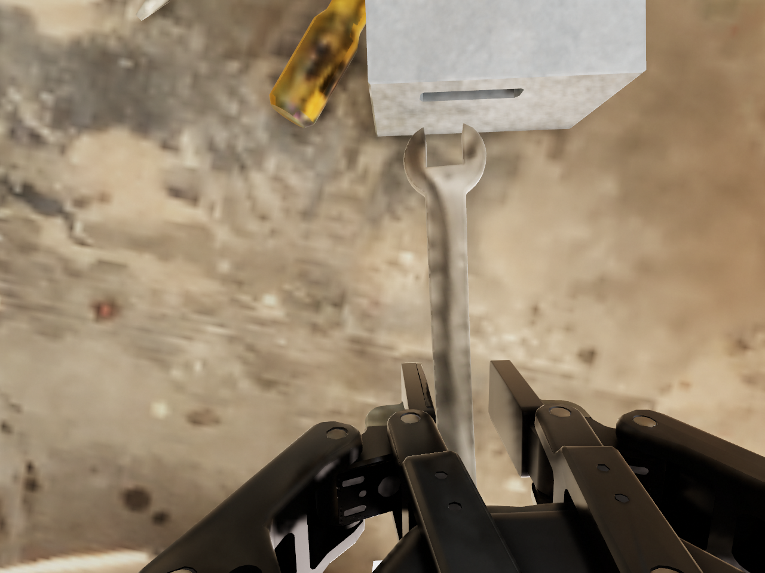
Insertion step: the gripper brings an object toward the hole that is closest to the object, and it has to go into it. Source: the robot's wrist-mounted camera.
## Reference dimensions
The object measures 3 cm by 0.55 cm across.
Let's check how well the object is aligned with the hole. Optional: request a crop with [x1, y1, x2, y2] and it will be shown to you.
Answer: [230, 0, 680, 450]
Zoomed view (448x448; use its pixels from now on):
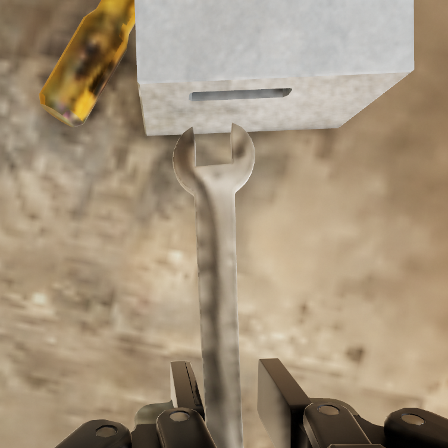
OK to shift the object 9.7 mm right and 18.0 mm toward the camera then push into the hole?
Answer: Not yet. Swing the object's rear end 10.5 degrees away from the camera, pivoting on its leading end. Turn it 6.9 degrees clockwise, as seen from its rear end. Then make that move, and push it straight in.
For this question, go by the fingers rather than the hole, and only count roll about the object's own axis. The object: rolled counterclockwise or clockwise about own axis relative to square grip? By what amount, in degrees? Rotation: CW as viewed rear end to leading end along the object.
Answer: 9.6 degrees counterclockwise
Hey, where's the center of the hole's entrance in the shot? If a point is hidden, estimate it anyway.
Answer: [239, 94]
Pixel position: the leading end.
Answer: [212, 126]
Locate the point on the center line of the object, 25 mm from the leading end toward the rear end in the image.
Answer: [215, 191]
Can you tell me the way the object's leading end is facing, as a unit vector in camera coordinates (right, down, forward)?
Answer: [-0.03, -0.99, 0.14]
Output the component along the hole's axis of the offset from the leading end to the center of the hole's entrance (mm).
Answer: 4.9
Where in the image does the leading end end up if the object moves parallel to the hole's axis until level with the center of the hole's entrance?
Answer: [211, 113]
